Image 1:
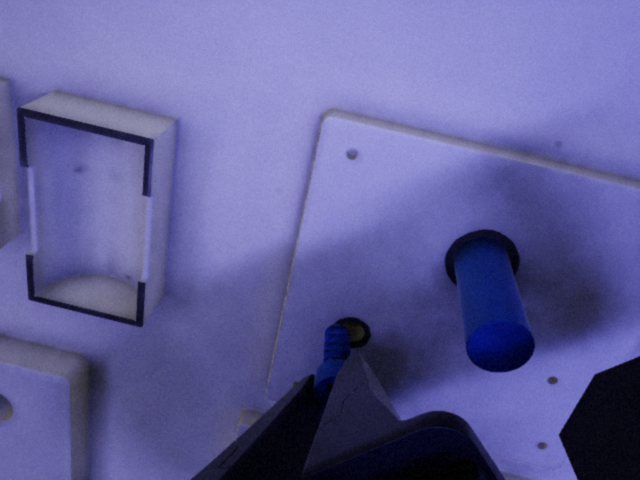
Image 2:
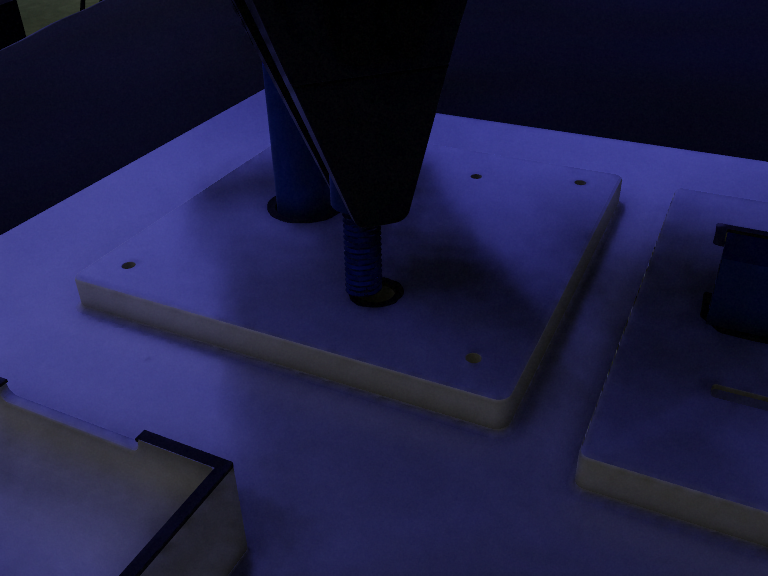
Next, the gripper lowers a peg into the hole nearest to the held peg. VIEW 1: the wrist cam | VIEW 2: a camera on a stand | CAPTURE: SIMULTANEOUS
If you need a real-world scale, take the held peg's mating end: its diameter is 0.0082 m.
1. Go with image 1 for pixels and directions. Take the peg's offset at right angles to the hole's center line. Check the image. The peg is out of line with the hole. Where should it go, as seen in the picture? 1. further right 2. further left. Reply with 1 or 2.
1
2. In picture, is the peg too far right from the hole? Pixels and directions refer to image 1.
No
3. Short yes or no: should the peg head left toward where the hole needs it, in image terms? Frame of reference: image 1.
No
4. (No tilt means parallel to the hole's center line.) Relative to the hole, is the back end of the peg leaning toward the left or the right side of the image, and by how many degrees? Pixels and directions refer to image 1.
Toward the right side, 5 degrees
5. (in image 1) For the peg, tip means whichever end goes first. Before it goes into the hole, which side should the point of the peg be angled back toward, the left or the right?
It should be angled back toward the right.
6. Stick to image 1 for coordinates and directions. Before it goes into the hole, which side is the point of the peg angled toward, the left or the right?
It's angled toward the left.
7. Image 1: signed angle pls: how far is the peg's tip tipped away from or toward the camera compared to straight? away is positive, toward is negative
+2°
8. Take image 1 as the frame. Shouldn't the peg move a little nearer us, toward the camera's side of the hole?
No
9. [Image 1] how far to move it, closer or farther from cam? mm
farther, 1.1 mm
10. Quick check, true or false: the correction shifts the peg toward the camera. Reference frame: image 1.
False
